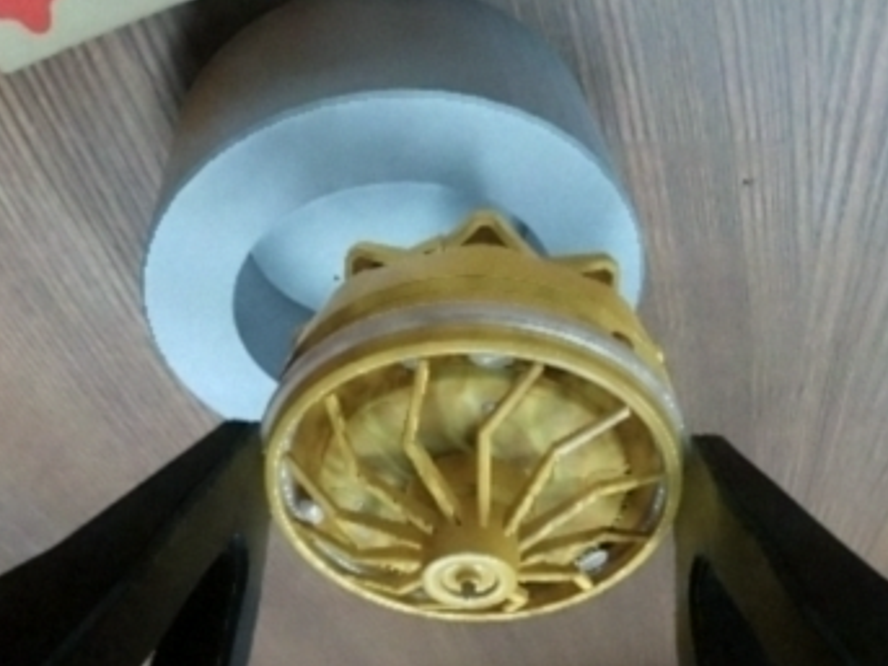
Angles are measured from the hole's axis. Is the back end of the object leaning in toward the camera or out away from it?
toward
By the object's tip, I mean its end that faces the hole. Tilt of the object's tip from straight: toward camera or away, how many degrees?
Away, 11°
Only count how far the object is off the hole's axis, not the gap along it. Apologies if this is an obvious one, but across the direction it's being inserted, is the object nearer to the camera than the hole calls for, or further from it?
nearer
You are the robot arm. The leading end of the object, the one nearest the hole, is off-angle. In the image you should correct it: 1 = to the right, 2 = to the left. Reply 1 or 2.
2
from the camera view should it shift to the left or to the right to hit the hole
to the left
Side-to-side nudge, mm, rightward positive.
-11 mm
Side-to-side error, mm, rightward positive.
11 mm
